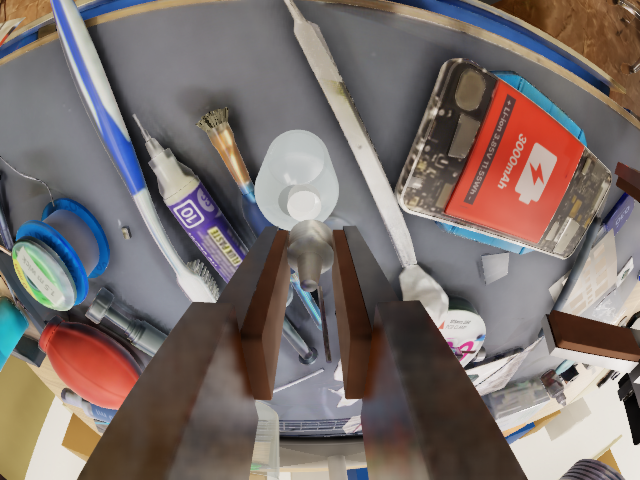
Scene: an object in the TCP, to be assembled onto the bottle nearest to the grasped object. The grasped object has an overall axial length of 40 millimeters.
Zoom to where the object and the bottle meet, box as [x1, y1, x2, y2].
[240, 150, 420, 330]
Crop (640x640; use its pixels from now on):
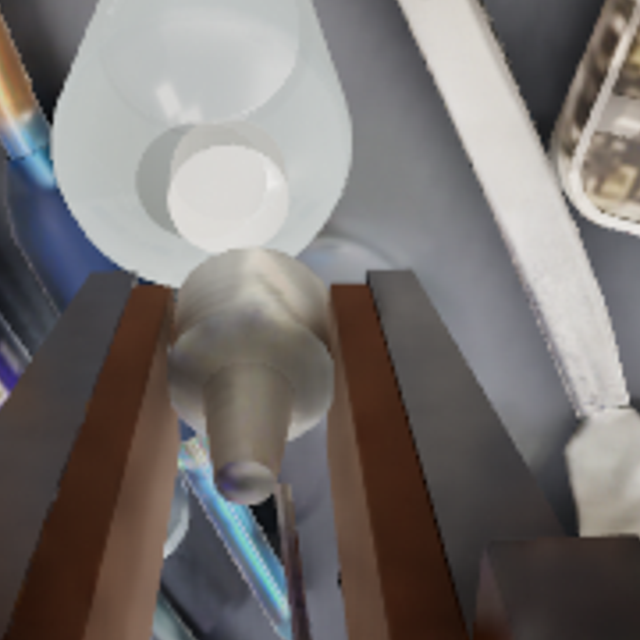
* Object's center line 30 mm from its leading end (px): [238, 601]
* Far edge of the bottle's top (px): [233, 255]
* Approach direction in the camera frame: [-0.07, -0.53, 0.85]
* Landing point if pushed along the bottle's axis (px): [251, 298]
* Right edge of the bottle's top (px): [290, 196]
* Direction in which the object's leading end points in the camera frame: [0.01, -0.57, 0.82]
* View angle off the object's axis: 34°
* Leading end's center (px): [253, 315]
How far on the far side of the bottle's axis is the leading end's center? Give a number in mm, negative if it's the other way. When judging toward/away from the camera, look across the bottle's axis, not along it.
9.1
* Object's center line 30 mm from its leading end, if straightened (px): [279, 585]
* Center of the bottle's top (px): [229, 201]
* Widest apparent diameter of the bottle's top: 122 px
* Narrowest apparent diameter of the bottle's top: 109 px
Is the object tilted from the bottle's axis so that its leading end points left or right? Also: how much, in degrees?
Right, 5°
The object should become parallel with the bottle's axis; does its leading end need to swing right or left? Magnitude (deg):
Left, 5°
